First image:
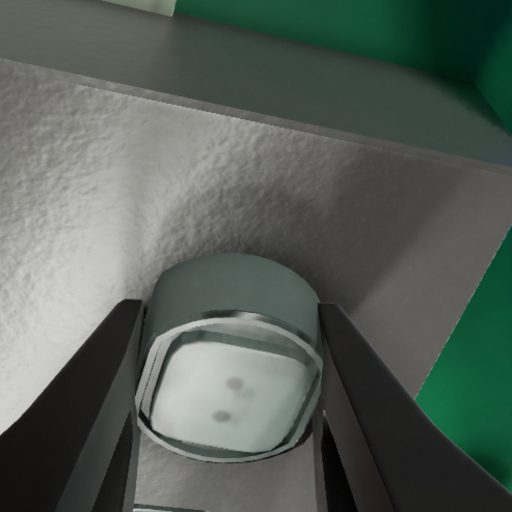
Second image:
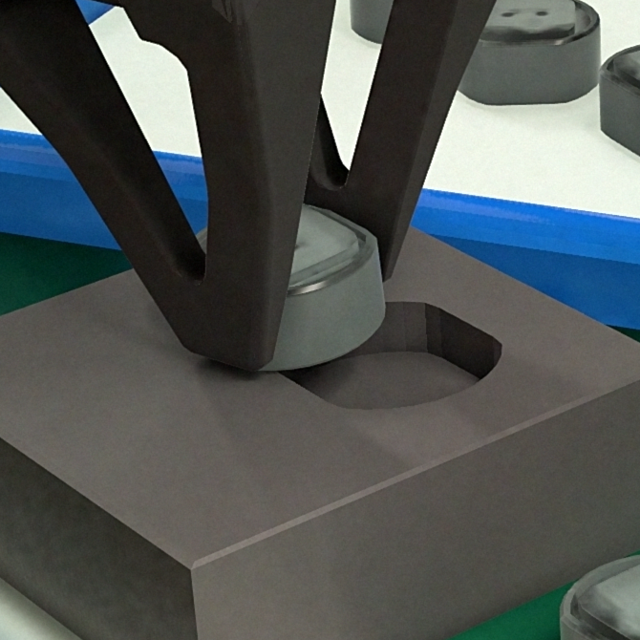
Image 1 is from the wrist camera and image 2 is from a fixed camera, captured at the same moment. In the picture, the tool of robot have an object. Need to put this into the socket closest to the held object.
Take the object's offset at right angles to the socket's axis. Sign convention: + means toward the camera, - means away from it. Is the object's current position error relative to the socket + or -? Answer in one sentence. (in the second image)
The error is -.
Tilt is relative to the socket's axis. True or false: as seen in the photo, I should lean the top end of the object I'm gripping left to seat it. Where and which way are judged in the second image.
False
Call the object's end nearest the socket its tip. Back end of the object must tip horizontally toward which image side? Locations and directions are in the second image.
Right
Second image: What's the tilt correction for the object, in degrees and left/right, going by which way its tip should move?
3.1° left
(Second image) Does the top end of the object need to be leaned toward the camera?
No
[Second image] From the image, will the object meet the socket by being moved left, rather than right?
No
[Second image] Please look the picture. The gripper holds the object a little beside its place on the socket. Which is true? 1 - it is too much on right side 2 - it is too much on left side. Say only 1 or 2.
2
